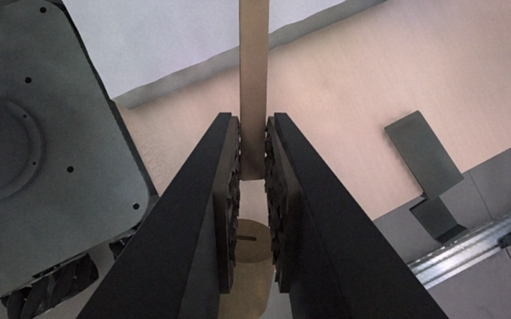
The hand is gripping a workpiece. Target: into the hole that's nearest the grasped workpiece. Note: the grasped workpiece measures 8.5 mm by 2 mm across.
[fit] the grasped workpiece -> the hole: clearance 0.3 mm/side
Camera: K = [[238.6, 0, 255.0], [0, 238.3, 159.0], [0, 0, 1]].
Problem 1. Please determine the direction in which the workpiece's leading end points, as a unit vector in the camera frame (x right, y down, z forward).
[-0.01, 0.94, 0.35]
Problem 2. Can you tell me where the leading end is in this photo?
(252, 180)
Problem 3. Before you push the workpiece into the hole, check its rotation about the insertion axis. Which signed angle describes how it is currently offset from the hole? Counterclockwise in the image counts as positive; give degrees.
+7.9°
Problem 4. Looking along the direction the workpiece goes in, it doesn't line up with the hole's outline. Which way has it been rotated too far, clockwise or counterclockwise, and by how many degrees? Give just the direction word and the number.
counterclockwise 7.9
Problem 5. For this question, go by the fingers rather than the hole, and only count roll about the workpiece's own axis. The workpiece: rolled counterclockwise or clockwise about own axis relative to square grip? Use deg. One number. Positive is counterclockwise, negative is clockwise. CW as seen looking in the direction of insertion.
8.4
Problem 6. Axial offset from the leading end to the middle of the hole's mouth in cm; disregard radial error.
2.4 cm
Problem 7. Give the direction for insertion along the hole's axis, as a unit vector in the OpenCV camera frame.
[-0.14, 0.94, 0.31]
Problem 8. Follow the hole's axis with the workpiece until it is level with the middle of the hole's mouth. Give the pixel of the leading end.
(244, 237)
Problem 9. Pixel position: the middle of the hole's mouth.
(244, 237)
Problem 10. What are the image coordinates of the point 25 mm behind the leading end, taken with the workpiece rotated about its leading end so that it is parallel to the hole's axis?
(262, 109)
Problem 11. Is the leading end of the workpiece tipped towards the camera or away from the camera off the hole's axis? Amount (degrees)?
2.3° away
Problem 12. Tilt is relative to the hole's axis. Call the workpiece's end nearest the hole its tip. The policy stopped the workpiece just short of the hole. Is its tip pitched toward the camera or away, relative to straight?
Its tip is pitched away from the camera.
